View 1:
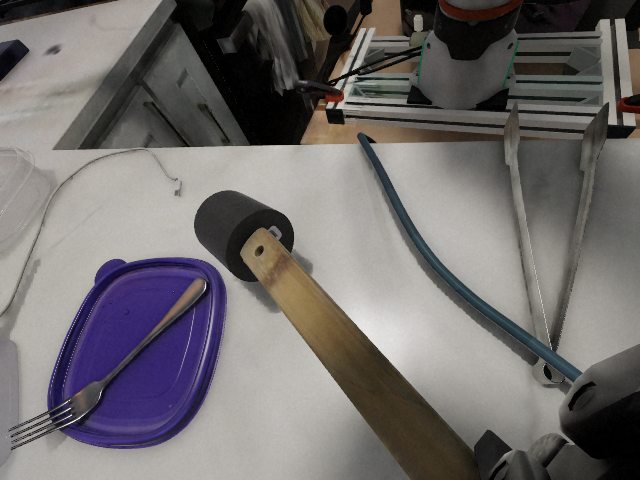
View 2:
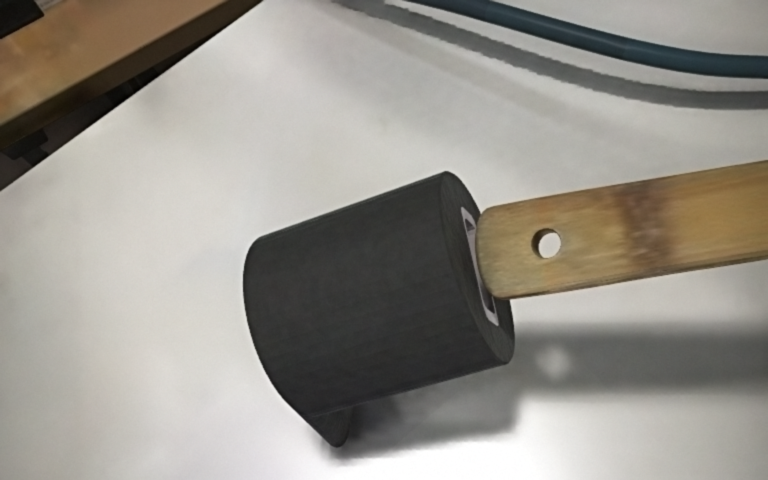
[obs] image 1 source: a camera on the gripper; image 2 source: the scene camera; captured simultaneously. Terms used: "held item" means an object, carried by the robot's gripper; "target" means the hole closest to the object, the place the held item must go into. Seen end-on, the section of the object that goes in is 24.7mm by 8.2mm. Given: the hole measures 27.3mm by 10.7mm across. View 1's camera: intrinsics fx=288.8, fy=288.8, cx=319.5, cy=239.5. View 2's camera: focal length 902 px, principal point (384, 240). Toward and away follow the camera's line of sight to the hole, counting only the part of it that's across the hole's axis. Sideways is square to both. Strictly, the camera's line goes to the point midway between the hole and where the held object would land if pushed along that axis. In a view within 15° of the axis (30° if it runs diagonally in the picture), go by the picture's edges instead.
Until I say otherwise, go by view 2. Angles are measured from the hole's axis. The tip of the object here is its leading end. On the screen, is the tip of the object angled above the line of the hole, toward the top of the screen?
Yes
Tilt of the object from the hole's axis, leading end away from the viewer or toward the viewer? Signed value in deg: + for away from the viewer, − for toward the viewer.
2.9
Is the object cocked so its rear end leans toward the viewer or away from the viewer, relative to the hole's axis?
Toward
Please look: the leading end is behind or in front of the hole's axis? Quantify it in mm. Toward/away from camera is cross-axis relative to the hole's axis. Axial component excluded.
In front, 13.3 mm
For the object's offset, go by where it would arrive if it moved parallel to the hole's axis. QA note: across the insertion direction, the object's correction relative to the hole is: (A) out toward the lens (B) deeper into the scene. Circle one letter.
B
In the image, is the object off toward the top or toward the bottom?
Top
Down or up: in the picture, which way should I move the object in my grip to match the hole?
down
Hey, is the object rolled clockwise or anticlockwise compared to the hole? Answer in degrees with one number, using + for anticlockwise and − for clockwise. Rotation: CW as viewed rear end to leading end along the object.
10.3
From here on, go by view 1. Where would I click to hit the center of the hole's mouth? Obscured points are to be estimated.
(262, 246)
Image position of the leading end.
(252, 240)
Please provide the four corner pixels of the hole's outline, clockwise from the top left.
(271, 228), (279, 237), (254, 265), (245, 257)
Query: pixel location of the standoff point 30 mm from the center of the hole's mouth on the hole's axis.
(286, 263)
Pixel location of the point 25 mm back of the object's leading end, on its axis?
(267, 258)
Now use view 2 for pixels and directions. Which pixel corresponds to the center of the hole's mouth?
(479, 265)
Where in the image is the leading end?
(478, 256)
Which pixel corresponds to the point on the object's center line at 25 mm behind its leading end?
(571, 241)
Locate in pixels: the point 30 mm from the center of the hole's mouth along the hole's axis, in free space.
(583, 233)
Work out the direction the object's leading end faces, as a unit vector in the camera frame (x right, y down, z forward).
[-0.92, 0.16, 0.36]
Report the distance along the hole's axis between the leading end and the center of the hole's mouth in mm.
3.3 mm
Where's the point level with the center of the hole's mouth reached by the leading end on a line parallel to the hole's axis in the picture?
(466, 260)
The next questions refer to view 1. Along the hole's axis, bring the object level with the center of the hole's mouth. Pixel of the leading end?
(249, 238)
